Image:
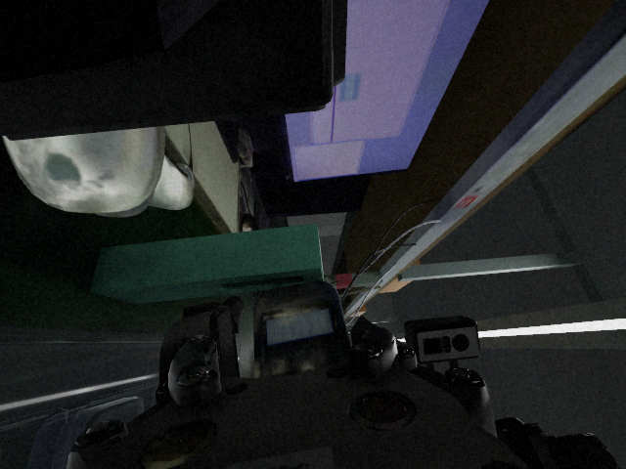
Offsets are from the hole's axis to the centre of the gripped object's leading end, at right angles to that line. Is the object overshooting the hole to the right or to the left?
right
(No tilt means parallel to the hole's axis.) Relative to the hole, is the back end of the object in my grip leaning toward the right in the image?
Yes
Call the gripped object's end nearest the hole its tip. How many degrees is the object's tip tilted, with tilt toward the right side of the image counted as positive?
-2°
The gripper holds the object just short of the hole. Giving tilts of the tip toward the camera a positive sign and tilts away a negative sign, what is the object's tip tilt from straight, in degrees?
-15°
